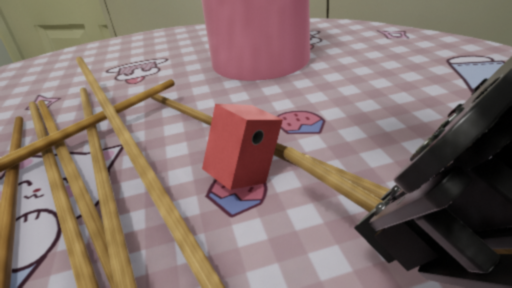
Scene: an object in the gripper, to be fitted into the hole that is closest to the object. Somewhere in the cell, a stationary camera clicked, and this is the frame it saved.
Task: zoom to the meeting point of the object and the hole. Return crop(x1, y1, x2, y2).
crop(210, 90, 350, 230)
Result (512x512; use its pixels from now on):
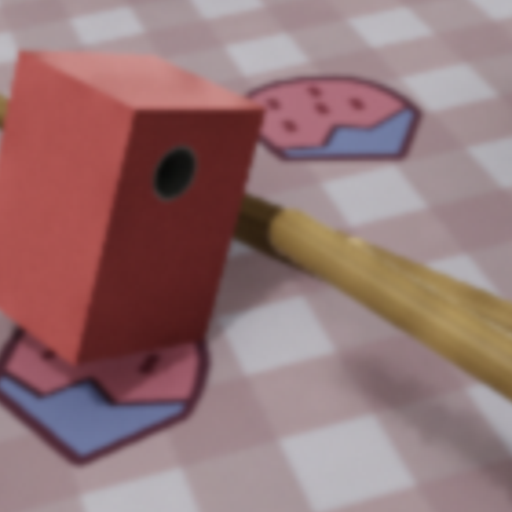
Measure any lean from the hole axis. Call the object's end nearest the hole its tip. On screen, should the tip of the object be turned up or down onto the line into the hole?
down
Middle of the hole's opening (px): (175, 173)
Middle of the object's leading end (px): (280, 225)
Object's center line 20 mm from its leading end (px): (421, 312)
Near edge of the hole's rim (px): (159, 165)
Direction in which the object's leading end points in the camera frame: [-0.67, -0.44, 0.60]
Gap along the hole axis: 17.2 mm
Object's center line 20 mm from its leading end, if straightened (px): (421, 301)
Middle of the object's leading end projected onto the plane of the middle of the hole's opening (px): (177, 169)
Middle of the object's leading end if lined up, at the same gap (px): (277, 229)
